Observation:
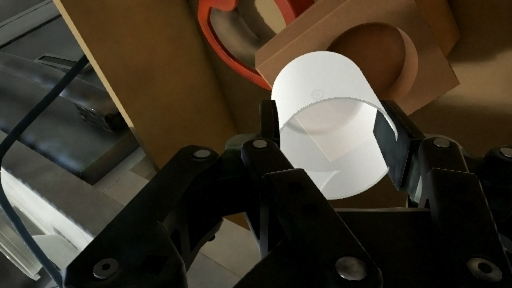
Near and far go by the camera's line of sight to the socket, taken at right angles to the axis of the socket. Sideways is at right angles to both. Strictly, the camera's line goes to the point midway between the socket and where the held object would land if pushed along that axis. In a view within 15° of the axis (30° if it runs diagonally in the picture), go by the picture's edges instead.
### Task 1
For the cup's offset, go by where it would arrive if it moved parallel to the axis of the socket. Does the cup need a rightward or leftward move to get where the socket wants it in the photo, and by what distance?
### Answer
Rightward, 25 mm

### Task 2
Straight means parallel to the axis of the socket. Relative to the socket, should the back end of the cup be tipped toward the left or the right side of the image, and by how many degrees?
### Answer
Toward the right side, 3 degrees

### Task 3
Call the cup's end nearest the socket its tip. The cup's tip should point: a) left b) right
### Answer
a

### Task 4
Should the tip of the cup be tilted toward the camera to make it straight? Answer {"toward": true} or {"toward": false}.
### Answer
{"toward": false}

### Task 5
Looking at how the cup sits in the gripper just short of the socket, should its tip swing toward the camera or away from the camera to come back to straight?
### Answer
Its tip should swing 3° away from the camera.
